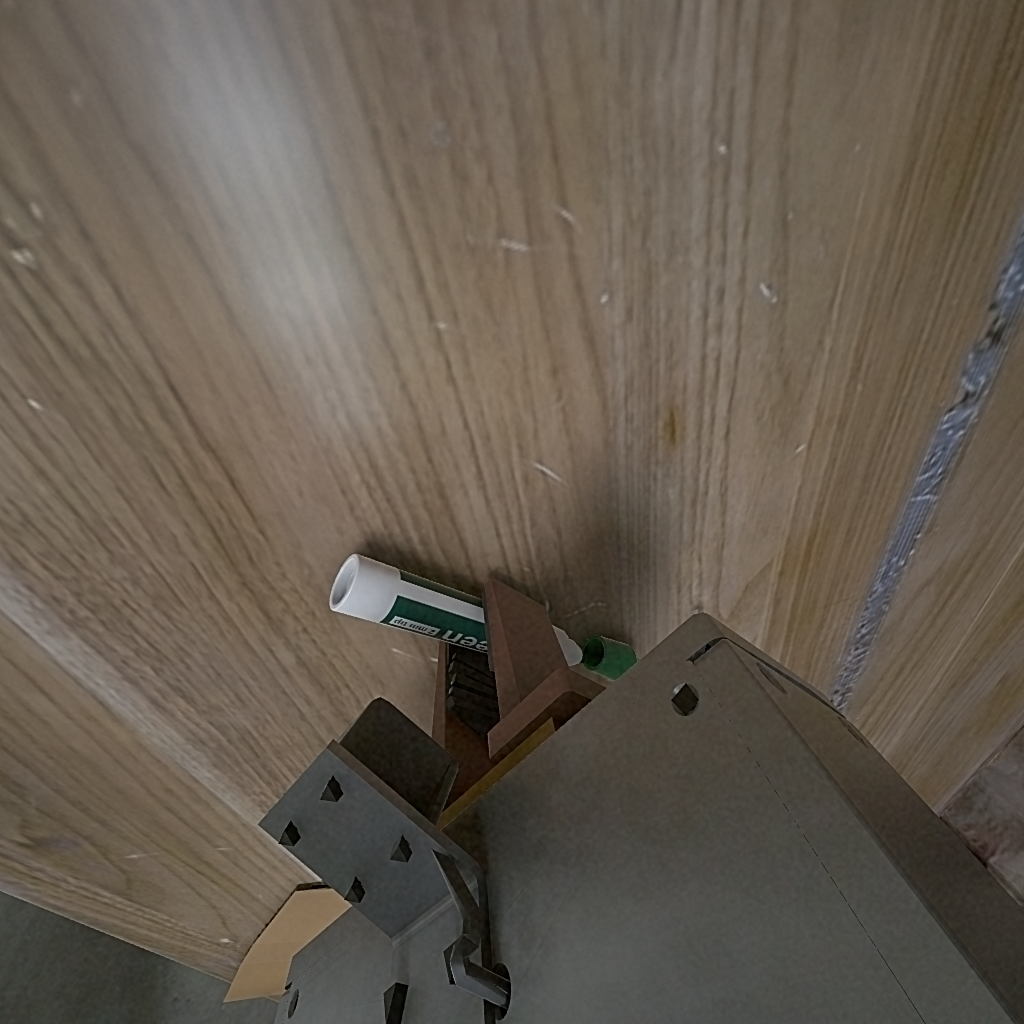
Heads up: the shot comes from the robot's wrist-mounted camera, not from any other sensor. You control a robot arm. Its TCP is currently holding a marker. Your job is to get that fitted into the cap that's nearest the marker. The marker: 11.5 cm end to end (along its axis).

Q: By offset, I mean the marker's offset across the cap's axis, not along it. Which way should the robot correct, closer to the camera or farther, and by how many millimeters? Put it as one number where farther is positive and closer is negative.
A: -2 mm

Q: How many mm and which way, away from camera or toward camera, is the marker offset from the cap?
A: 2 mm away from the camera.

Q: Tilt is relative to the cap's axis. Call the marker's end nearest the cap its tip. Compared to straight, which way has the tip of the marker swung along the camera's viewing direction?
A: Away from the camera

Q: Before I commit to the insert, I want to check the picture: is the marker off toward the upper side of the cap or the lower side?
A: It's off toward the lower side in the picture.

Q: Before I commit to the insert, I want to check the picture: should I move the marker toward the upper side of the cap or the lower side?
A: Move it toward the upper side in the picture.
